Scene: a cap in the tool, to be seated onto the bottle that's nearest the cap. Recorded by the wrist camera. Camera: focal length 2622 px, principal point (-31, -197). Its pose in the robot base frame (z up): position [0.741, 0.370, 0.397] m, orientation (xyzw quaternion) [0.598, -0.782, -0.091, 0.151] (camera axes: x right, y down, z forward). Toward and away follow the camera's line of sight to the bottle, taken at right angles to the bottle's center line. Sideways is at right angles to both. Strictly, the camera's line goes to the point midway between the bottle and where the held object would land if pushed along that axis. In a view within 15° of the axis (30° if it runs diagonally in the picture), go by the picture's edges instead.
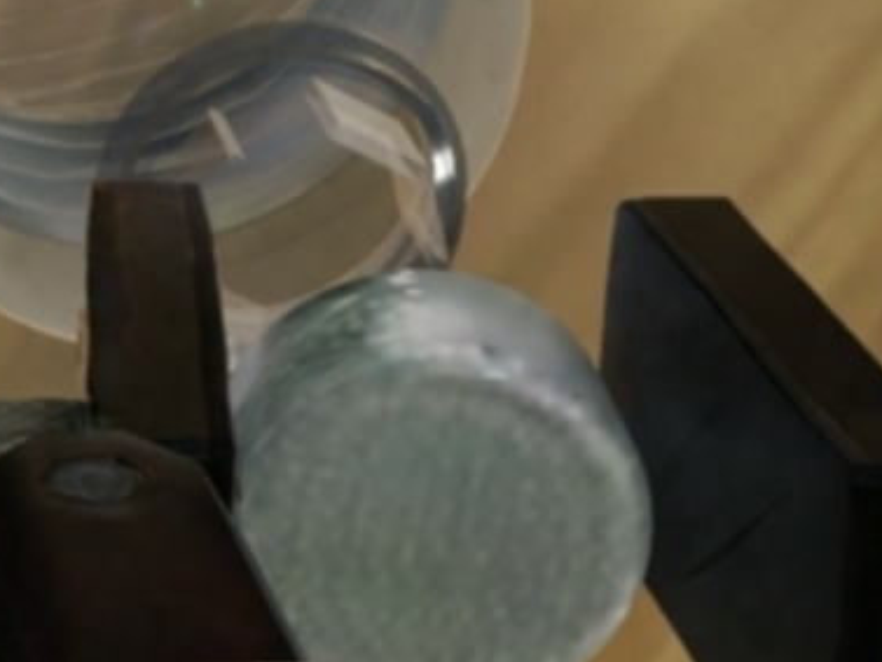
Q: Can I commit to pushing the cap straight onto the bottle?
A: Not yet. Tilt the cap's rear end 6° to the right, pivoting on its leading end. Move the cap 3.1 mm away from the viewer. Then slide it straight on.
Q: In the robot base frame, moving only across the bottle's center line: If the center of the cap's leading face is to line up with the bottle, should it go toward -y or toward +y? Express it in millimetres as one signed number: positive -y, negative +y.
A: 0.9
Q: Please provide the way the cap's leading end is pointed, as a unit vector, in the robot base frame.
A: [0.00, -0.10, -0.99]
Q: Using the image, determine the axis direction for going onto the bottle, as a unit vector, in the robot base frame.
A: [0.00, 0.00, -1.00]
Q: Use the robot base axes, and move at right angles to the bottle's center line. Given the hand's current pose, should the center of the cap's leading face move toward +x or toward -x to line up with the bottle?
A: -x
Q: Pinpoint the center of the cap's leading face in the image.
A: (409, 451)
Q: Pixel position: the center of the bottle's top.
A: (311, 252)
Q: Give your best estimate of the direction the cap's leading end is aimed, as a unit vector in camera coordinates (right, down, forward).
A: [-0.03, -0.35, 0.94]
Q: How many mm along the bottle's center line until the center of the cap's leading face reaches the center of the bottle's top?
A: 30.5 mm
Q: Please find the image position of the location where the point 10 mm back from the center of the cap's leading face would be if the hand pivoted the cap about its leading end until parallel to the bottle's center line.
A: (457, 545)
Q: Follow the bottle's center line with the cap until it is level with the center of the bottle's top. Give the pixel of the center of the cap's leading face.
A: (291, 222)
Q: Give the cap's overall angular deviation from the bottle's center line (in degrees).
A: 6°
